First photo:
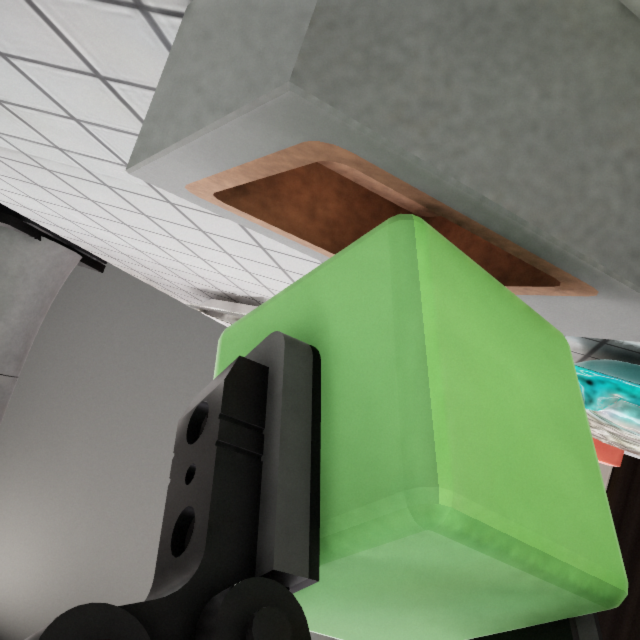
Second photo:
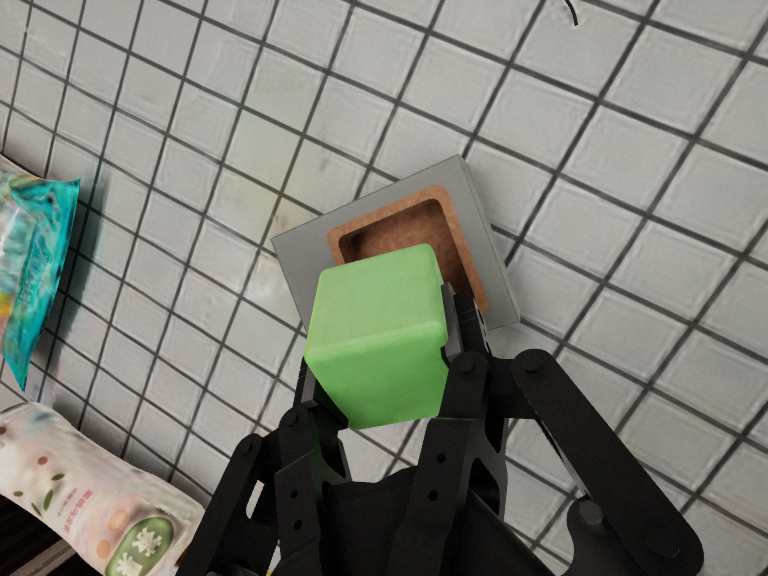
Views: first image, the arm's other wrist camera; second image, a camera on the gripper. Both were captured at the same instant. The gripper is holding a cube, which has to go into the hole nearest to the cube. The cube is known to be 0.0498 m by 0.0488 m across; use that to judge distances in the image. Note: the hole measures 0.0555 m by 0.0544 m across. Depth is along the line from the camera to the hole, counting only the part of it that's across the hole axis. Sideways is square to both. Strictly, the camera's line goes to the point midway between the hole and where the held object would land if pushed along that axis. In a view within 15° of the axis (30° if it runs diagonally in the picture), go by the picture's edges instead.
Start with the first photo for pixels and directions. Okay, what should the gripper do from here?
Tilt the cube's rear end 16° to the left and 31° further from the camera, pivoting on its leading end. Turn it 8° anticlockwise, as seen from its rear end. Shift the cube 9 mm to the left and 4 mm further from the camera. Then push it straight in.
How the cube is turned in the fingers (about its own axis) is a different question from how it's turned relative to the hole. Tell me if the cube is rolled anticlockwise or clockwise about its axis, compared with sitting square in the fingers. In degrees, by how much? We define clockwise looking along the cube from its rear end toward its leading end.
clockwise, 9°
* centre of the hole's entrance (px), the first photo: (375, 237)
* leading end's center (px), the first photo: (392, 331)
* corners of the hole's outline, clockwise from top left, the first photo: (206, 194), (333, 156), (571, 286), (400, 285)
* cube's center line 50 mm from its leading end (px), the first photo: (408, 598)
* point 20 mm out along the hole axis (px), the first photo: (345, 330)
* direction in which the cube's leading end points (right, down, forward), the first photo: [0.02, -0.79, 0.61]
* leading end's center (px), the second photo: (390, 295)
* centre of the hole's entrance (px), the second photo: (403, 270)
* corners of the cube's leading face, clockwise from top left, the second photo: (320, 268), (429, 239), (453, 319), (358, 341)
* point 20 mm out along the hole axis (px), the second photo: (392, 275)
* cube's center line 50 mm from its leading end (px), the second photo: (390, 385)
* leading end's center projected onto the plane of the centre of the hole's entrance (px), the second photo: (400, 289)
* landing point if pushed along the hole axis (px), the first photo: (419, 245)
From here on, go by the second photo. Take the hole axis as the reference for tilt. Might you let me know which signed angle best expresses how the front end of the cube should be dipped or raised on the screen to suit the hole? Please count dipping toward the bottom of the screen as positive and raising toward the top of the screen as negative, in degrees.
+35°
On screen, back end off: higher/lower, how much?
Lower, 35°
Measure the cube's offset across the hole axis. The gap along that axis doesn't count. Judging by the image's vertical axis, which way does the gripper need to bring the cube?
Up
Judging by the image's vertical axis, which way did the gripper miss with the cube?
Down
